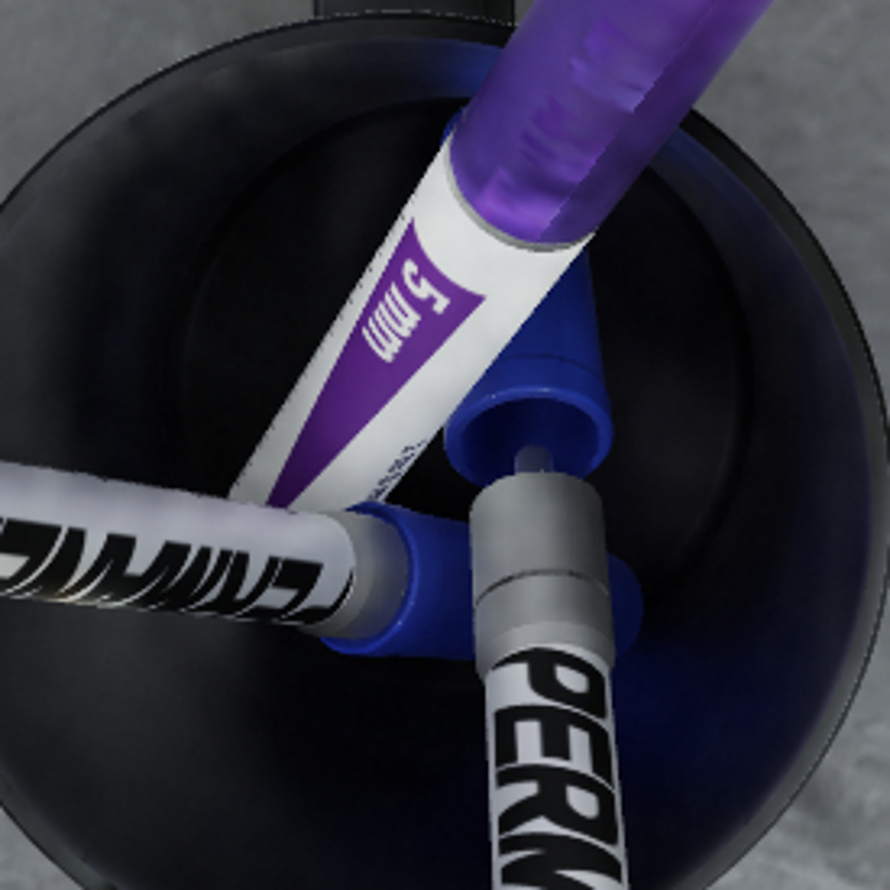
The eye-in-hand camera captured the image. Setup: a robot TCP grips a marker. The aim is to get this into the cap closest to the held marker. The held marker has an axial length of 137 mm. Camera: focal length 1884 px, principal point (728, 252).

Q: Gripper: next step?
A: It's lined up and straight, so push it straight in.
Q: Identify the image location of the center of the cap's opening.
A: (529, 443)
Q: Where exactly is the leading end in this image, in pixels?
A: (532, 448)
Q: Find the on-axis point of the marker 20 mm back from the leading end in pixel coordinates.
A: (543, 616)
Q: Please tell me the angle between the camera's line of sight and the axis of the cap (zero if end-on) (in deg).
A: 51
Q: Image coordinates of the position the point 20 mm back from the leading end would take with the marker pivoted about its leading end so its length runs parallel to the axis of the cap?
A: (545, 614)
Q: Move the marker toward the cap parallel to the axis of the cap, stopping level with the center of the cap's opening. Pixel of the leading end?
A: (532, 443)
